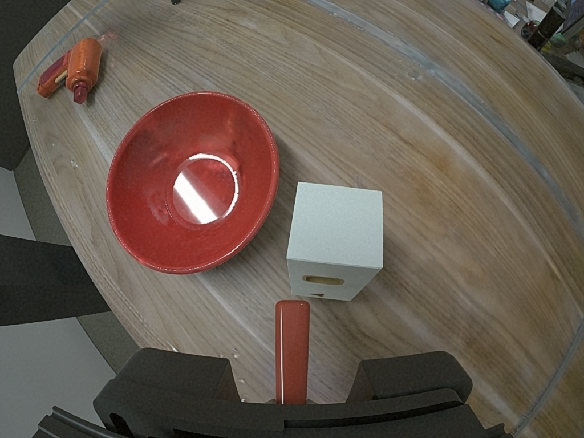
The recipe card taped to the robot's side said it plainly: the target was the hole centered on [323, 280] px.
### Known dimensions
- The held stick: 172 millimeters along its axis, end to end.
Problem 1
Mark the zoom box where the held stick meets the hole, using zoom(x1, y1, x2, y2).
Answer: zoom(180, 200, 390, 410)
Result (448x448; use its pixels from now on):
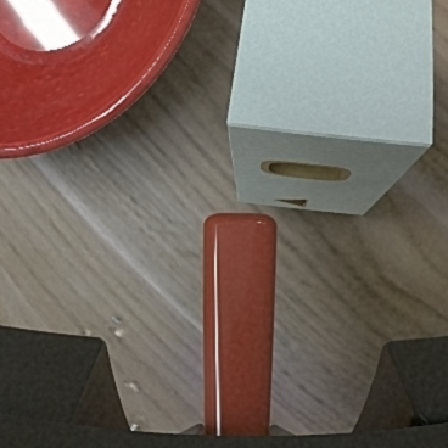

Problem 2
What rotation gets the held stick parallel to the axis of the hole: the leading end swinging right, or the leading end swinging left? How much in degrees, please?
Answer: right, 7°

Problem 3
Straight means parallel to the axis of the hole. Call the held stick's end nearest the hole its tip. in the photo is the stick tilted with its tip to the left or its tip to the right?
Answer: left
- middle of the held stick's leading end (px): (240, 214)
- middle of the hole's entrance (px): (305, 171)
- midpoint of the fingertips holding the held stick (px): (233, 436)
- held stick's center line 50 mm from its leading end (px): (237, 395)
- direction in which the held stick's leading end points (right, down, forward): [0.02, -0.87, 0.49]
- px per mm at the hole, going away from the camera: 0.9
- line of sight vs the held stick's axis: 78°
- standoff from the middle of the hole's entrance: 15 mm
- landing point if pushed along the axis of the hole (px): (247, 163)
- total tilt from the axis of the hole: 7°
